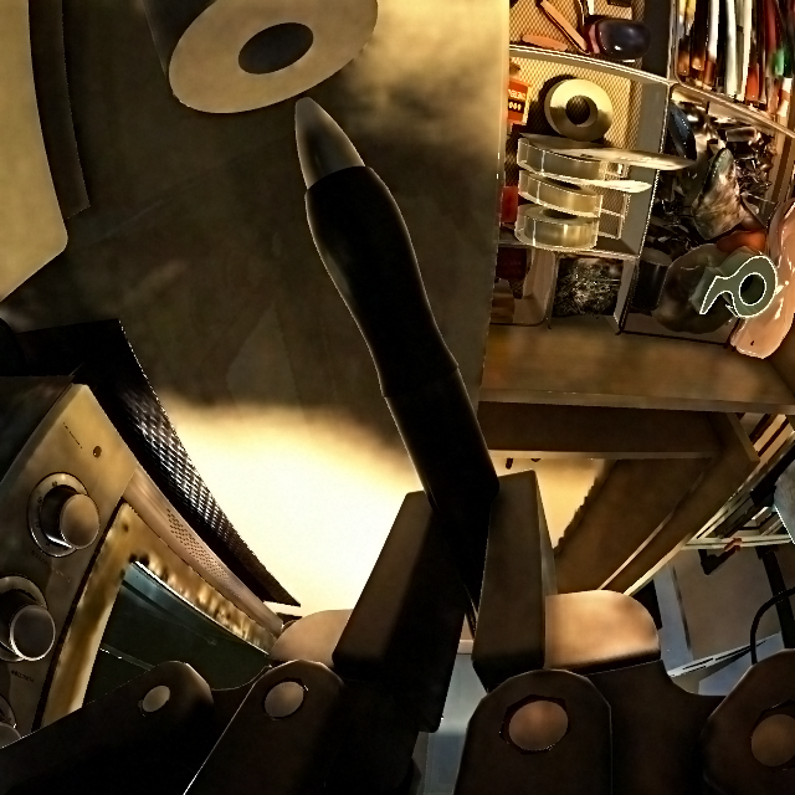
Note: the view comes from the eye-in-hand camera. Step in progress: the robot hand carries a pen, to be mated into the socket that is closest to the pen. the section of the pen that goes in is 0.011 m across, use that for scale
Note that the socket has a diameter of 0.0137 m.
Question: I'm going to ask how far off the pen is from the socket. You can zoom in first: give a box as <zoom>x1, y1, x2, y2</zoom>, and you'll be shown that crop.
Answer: <zoom>90, 0, 450, 360</zoom>
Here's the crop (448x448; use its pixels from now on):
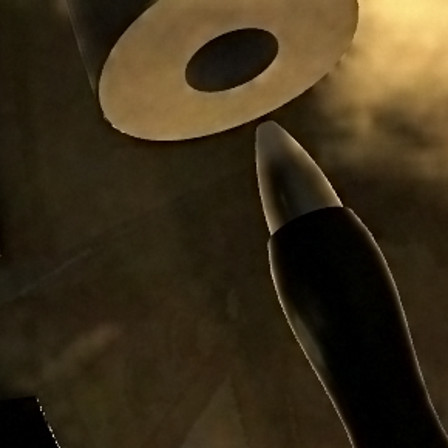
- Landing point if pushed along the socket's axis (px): (229, 53)
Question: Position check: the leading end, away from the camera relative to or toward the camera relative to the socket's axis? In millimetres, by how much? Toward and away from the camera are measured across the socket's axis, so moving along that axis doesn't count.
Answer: Toward, 2.2 mm
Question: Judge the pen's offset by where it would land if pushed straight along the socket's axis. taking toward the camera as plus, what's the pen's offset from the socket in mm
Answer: +2.2 mm
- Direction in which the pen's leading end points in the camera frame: [-0.37, -0.91, -0.20]
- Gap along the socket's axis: 14.4 mm
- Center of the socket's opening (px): (232, 61)
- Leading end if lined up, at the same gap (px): (267, 132)
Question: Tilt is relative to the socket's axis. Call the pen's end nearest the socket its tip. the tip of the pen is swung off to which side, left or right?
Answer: right
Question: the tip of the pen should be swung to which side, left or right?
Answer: left
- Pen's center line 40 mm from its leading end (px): (383, 409)
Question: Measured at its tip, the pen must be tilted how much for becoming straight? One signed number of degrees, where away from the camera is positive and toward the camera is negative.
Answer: -3°
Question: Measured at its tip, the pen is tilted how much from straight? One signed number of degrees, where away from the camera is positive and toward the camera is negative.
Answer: +3°
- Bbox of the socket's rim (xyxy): [184, 28, 278, 92]
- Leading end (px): (265, 125)
